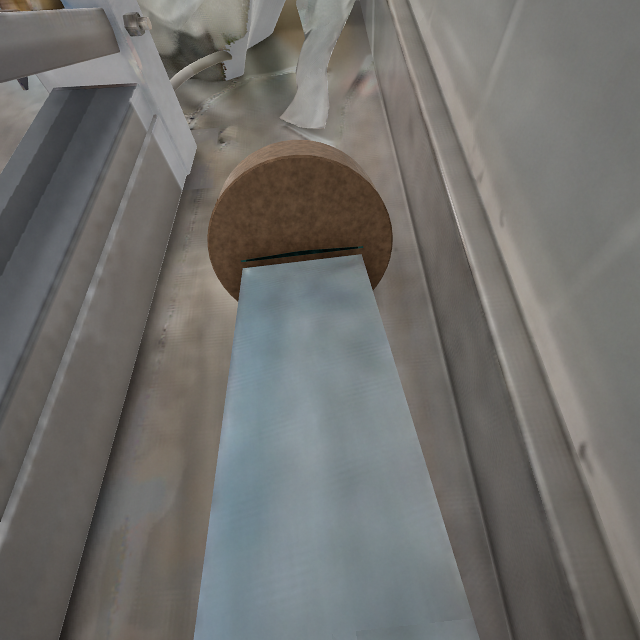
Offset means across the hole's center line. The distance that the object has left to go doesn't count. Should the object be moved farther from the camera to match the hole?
Yes
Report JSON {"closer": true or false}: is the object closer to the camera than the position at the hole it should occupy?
{"closer": true}
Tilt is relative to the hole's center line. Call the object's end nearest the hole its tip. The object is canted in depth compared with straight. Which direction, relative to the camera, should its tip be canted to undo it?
Away from the camera
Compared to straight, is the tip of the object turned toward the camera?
Yes
